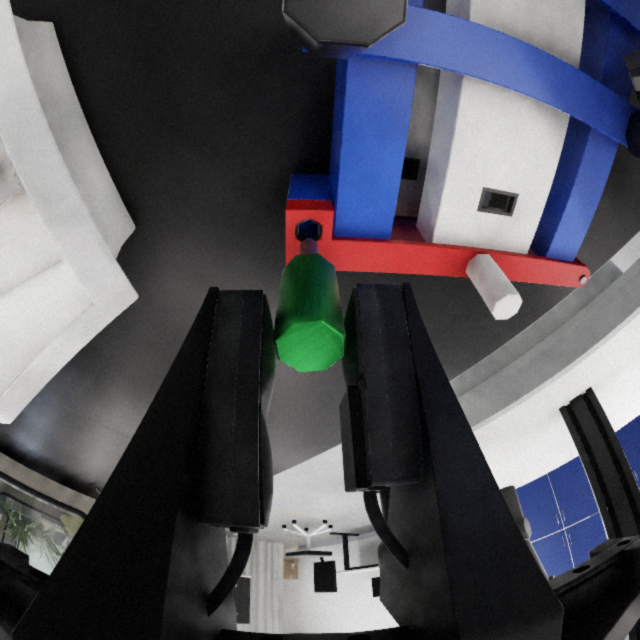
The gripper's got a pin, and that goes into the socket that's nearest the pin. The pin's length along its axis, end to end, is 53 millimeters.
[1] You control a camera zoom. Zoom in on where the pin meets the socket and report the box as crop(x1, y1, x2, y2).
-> crop(270, 210, 370, 310)
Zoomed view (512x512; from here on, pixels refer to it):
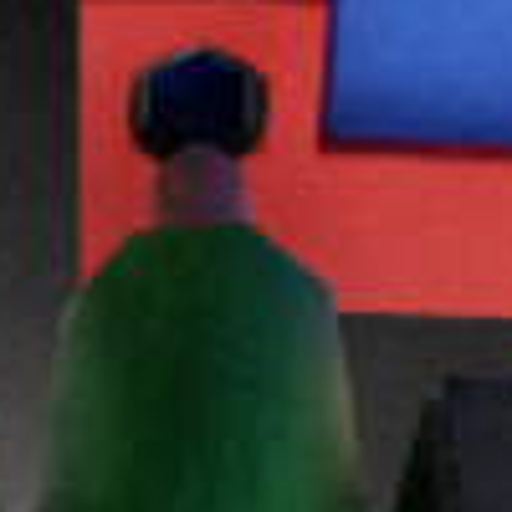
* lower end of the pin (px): (199,161)
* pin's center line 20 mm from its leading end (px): (200,303)
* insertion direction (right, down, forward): [-0.03, -0.68, 0.74]
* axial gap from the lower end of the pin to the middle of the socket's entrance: 3.1 mm
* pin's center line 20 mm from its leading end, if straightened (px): (201,332)
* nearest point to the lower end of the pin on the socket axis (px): (198,132)
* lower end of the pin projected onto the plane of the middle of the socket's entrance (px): (199,139)
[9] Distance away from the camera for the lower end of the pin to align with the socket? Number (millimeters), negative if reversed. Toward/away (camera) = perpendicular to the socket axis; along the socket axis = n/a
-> -2.1
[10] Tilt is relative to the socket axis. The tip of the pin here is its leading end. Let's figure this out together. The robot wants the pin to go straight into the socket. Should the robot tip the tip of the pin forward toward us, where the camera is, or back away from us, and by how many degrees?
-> Forward toward us, 5 degrees.
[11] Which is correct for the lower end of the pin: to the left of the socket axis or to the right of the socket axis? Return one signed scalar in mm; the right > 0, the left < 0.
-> 0.0
